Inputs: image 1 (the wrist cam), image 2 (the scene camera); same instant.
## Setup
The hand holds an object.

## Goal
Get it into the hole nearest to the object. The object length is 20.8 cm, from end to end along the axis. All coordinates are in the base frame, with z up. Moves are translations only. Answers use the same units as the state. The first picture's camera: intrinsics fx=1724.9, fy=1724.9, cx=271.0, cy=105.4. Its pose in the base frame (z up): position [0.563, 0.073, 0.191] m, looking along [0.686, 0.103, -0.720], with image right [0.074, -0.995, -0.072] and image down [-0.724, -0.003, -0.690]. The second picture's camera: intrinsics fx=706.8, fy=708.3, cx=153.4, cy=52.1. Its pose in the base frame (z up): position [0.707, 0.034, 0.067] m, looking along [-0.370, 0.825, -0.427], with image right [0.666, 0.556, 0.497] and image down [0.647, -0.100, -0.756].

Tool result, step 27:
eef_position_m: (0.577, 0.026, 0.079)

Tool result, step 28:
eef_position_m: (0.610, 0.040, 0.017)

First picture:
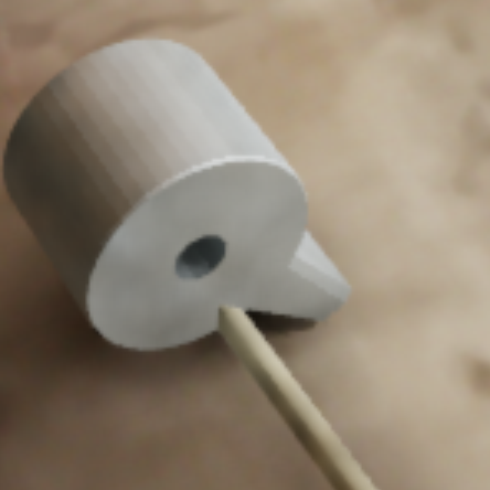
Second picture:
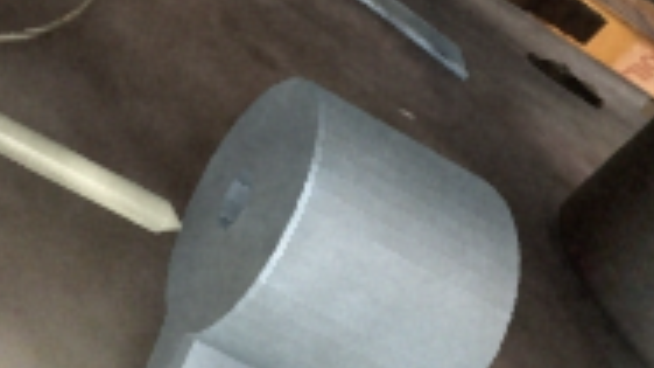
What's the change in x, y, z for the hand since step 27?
(0.033, 0.014, -0.062)
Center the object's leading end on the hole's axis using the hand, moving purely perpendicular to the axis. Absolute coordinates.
(0.610, 0.040, 0.024)
